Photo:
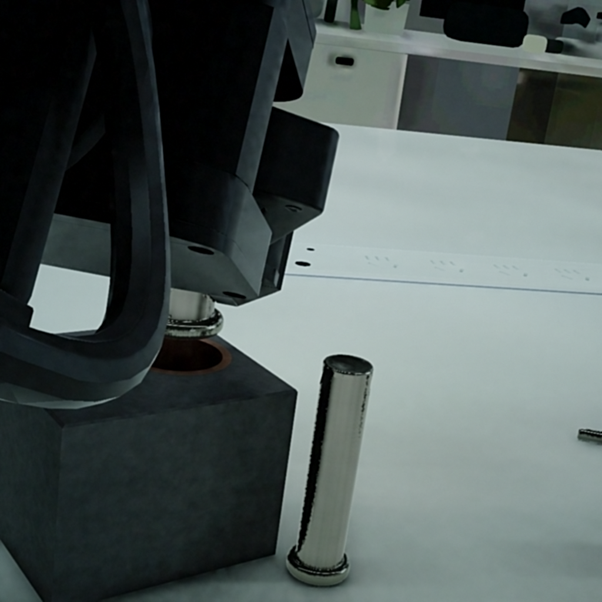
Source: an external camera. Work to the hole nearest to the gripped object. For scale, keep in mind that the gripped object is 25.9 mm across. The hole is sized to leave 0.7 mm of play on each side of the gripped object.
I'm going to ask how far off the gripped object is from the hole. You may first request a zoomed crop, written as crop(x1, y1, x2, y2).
crop(50, 230, 230, 410)
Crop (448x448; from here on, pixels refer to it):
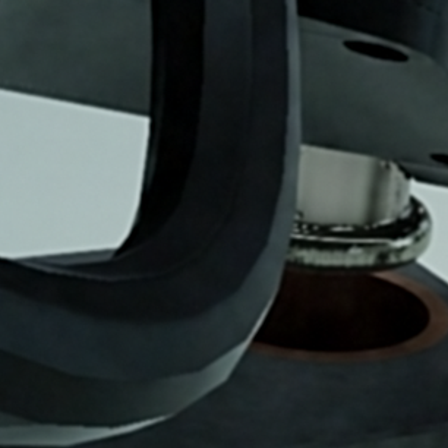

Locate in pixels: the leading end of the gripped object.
(317,238)

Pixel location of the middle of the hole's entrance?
(313,306)

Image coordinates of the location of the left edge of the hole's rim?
(195,295)

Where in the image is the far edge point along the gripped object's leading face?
(321,202)

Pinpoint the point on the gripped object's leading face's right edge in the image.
(430,249)

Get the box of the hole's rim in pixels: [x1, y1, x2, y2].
[195, 263, 429, 352]

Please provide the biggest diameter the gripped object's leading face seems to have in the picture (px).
227 px

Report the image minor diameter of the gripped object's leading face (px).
75 px

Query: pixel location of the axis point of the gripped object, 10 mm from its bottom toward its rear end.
(326,155)

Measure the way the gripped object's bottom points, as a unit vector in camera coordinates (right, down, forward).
[-0.13, 0.95, 0.30]

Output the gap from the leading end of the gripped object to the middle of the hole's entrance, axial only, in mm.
9.1 mm

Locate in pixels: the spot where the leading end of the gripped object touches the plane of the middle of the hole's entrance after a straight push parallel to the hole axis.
(310,312)

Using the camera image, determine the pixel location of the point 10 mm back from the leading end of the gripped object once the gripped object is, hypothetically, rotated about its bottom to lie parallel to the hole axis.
(325,156)

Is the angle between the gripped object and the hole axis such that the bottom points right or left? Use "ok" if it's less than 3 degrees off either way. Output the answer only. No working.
ok

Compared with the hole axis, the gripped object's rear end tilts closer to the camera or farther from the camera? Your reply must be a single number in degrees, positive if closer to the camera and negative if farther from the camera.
0

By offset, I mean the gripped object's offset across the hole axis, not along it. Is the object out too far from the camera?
No

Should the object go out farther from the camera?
Yes

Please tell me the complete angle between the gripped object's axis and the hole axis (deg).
1 degree
